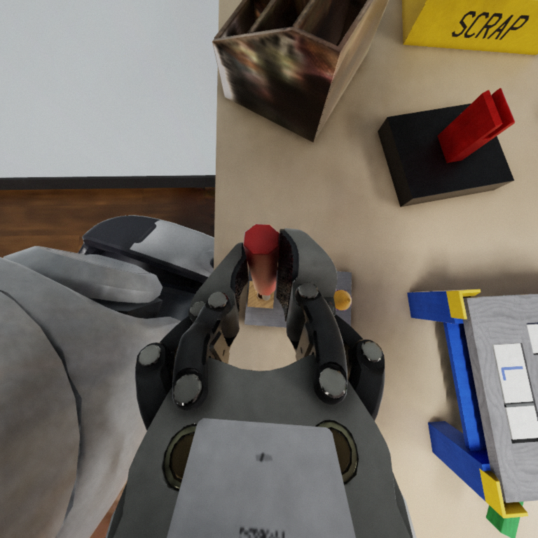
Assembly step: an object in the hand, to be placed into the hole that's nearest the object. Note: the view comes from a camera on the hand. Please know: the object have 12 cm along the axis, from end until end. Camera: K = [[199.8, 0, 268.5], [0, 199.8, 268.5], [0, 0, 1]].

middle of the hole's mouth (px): (261, 294)
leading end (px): (266, 296)
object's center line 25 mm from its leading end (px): (265, 290)
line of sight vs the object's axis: 14 deg
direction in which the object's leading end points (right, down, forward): [0.01, 0.37, 0.93]

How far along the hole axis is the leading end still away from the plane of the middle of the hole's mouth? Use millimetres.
Can't tell exactly when looking along the axis: probably 7 to 32 mm. A look from the side would settle it.
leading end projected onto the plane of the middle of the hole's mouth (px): (266, 296)
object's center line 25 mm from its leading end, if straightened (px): (266, 296)

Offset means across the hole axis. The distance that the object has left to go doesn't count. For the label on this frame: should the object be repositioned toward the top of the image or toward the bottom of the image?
Top

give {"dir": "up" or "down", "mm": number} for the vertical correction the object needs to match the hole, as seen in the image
{"dir": "up", "mm": 3}

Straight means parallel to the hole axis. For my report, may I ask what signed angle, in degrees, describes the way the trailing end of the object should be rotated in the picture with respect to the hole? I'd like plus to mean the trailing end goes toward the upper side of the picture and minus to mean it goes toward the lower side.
-14°

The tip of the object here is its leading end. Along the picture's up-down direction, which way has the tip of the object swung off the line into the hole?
Downward

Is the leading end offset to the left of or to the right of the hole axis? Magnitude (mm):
6 mm right

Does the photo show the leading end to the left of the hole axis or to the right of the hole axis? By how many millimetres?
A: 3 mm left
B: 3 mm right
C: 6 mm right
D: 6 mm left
C
